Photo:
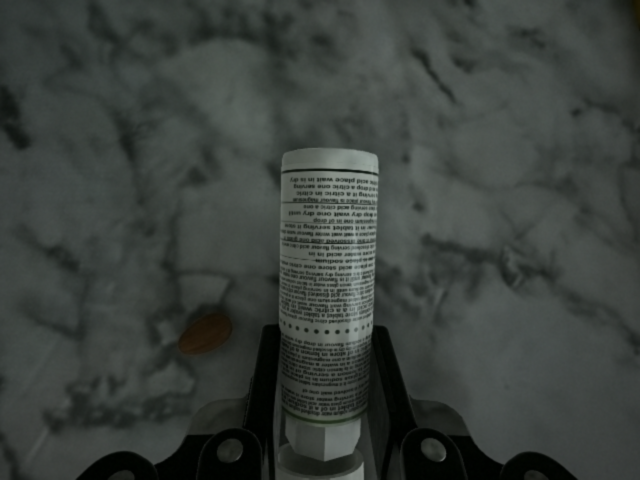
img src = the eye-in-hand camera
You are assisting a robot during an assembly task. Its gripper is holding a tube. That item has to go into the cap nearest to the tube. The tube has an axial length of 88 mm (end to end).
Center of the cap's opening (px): (317, 456)
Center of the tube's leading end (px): (322, 435)
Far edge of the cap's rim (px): (318, 440)
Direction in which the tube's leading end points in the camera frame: [-0.02, 1.00, 0.09]
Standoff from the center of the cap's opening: 6.0 mm
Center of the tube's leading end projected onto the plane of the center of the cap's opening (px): (322, 455)
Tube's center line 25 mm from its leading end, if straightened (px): (323, 354)
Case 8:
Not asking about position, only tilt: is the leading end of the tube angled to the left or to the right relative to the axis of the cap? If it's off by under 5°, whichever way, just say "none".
none
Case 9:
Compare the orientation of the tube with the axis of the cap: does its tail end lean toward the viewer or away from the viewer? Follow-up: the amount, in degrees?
Toward, 14°
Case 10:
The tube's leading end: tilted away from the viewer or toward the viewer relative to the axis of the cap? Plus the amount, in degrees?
Away, 14°
